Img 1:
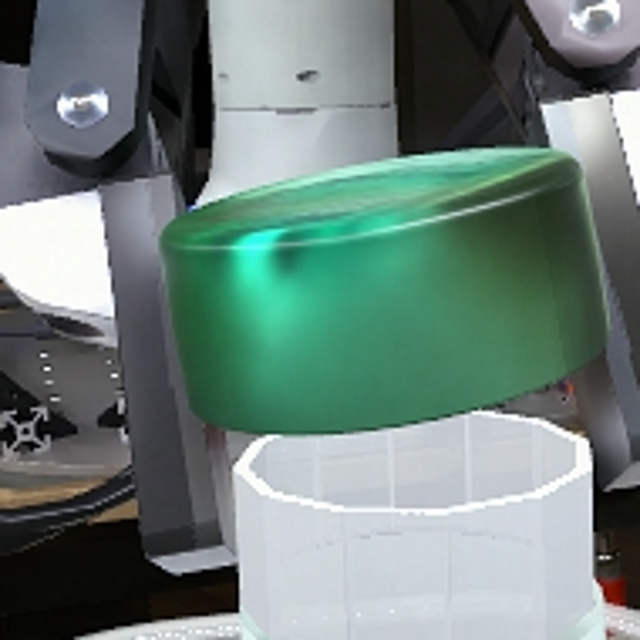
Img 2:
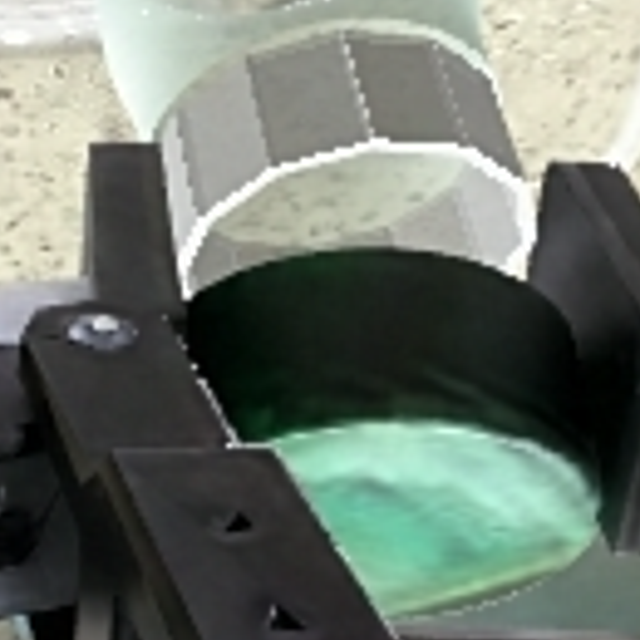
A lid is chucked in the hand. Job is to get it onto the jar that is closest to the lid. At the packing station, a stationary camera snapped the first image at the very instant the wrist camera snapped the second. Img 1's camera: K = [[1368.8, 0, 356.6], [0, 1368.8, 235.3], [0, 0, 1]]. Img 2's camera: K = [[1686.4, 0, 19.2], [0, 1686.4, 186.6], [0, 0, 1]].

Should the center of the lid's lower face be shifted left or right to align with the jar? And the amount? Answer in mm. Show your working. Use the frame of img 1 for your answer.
Leading end at (397, 363), jar at (414, 454)
Gap along the axis ≈ 10.4 mm
Pushed straight on, it lands at (401, 466)
Its miss has a component of 12.7 px left
Scale that way ≈ 10.05 px/mm
Offset = 12.7 / 10.05 = 1.3 mm
=> 1.3 mm right

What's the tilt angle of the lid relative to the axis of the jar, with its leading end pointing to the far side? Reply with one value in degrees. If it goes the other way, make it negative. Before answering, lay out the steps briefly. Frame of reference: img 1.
If it were straight, the lid would be seen about 77° from end-on
It's seen about 75° from end-on
Its rear end leans 77 - 75 = 2° to the near side, so its leading end points to the far side
=> 2

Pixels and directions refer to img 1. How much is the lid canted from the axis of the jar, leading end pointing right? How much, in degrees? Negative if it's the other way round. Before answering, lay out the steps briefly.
Leading end at (397, 363)
10 mm back along its center line: (380, 263)
If it were straight, that would be at (393, 261)
The difference has a component of 13.8 px left
At about 10.41 px/mm, that's 13.8 / 10.41 = 1.3 mm
Its rear end leans asin(1.3 / 10) = 7° that way, so its leading end points right
=> 7

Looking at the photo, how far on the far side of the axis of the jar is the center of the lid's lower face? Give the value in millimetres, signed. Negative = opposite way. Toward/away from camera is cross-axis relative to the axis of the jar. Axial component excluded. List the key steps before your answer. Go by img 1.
Img 1: leading end at (397, 363), jar at (414, 454)
Img 2: leading end at (354, 369), jar at (353, 259)
Let g be the gap along the axis, d the offset away from img 1's camera, and s the offset to the right in img 1
s ≈ -1.3 mm
In img 1 it looks 8.8 mm out along the axis: 0.96 g + 0.29 d = 8.8
In img 2 it looks 10.3 mm out along the axis: 0.83 g - 0.52 d + 0.22 s = 10.3
Solving: g = 10.3 mm, d = -3.9 mm
=> -3.9
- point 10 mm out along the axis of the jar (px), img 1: (410, 357)
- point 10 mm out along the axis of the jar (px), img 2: (376, 343)
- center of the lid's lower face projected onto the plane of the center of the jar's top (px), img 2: (331, 282)
